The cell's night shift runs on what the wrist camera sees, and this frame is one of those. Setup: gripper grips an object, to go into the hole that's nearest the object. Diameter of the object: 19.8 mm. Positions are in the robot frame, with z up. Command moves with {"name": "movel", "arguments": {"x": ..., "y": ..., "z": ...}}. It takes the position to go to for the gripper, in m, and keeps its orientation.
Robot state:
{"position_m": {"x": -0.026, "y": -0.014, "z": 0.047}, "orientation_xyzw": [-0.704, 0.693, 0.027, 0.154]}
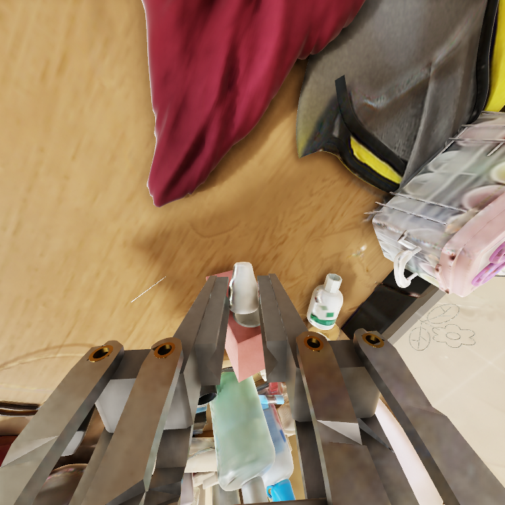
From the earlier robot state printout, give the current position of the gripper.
{"x": -0.026, "y": -0.014, "z": 0.047}
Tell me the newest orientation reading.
[-0.704, 0.693, 0.027, 0.154]
